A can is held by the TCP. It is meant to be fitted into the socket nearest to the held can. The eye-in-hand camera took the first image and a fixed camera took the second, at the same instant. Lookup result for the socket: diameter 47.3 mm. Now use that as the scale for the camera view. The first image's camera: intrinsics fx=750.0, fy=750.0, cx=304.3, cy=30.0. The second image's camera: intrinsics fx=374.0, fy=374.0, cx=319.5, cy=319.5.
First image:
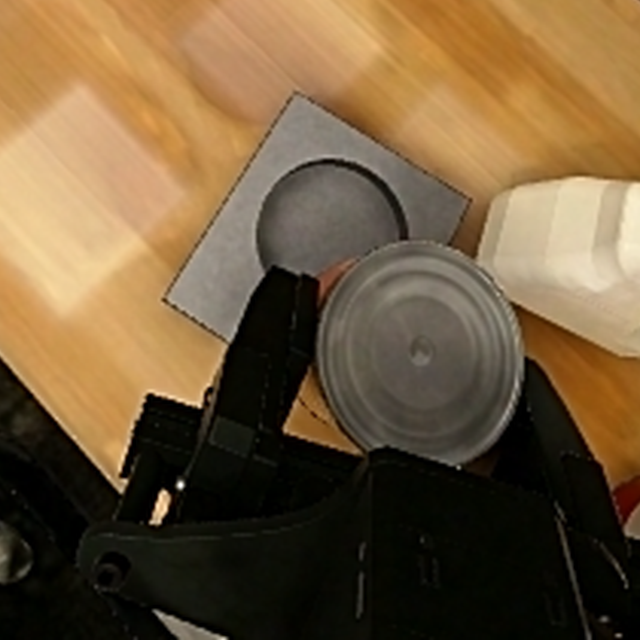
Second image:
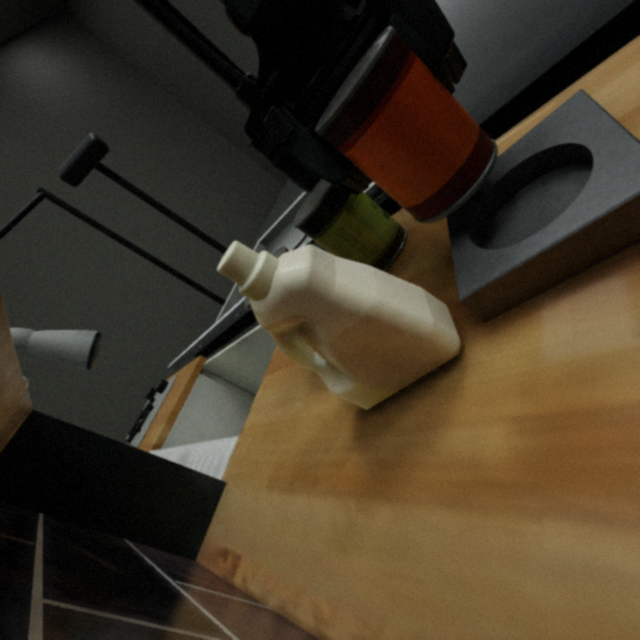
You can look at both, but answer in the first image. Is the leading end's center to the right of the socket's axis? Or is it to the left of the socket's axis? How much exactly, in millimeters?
right, 4.6 mm
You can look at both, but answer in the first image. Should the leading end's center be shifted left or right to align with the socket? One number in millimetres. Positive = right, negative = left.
-4.6
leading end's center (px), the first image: [358, 343]
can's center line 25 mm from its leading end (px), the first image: [380, 346]
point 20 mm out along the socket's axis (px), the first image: [345, 228]
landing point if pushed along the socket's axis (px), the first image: [350, 342]
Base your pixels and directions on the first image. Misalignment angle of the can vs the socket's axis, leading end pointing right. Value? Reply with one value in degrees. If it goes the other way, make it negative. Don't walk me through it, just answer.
0
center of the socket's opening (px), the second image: [522, 197]
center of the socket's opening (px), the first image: [333, 235]
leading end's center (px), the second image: [453, 183]
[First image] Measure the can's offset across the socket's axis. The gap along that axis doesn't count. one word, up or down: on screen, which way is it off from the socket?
down
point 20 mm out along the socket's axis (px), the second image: [490, 161]
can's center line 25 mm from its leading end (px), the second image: [414, 145]
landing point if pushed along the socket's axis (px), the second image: [470, 200]
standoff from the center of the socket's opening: 12.2 mm
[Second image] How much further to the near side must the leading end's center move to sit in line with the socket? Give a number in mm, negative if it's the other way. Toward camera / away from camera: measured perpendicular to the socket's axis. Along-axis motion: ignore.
26.8
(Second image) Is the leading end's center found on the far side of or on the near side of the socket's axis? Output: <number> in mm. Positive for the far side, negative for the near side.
26.8
